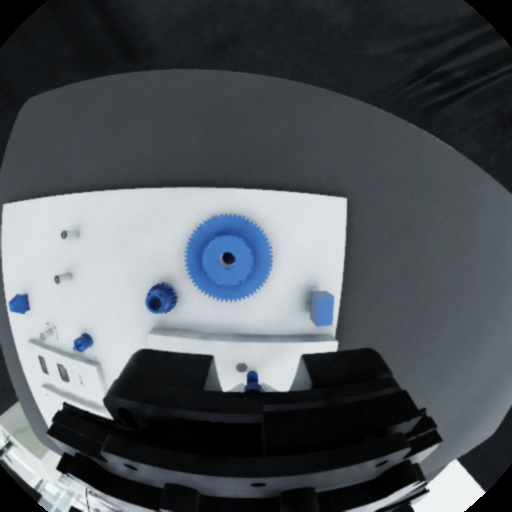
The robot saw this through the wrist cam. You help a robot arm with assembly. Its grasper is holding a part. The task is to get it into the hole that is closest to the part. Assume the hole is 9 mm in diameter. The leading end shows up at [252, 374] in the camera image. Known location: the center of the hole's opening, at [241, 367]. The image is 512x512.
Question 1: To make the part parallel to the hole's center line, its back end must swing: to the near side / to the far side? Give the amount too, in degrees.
Far side, 2°
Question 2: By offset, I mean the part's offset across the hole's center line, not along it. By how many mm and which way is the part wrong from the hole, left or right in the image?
8.1 mm right
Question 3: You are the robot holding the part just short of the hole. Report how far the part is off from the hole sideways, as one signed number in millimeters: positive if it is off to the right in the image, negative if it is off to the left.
+8.1 mm
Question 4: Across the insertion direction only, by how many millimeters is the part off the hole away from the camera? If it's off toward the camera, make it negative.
+5.6 mm
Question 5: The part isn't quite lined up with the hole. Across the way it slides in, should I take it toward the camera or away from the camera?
toward
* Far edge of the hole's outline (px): [241, 372]
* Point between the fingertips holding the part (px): [251, 387]
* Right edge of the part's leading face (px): [257, 374]
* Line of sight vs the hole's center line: 32°
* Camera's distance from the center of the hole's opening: 18.1 cm
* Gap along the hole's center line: 2.0 mm
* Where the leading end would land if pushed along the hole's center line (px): [252, 373]
